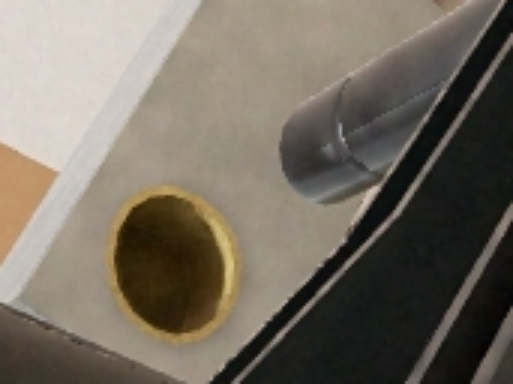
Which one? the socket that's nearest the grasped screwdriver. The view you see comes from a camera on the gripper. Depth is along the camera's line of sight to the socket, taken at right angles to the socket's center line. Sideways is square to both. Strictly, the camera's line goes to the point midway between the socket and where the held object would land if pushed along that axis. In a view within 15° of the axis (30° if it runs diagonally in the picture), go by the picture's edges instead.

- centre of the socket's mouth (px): (174, 264)
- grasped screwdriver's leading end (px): (320, 153)
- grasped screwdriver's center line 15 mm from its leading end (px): (391, 115)
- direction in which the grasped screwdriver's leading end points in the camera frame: [-0.44, 0.30, 0.85]
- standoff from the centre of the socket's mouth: 28.8 mm
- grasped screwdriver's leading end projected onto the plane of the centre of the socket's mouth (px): (185, 243)
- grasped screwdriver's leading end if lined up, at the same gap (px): (309, 175)
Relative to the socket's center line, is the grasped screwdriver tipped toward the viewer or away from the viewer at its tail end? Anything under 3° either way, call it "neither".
toward
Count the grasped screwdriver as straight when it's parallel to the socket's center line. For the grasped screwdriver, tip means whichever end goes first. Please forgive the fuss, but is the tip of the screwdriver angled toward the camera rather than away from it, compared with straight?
No
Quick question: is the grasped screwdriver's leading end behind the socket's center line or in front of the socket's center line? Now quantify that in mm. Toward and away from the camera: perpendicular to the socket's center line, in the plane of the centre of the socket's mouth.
2.7 mm behind
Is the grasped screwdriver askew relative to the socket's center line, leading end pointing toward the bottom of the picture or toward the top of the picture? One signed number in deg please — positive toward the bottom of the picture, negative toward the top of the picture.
-3
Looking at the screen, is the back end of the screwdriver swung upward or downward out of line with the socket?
downward
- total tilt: 9°
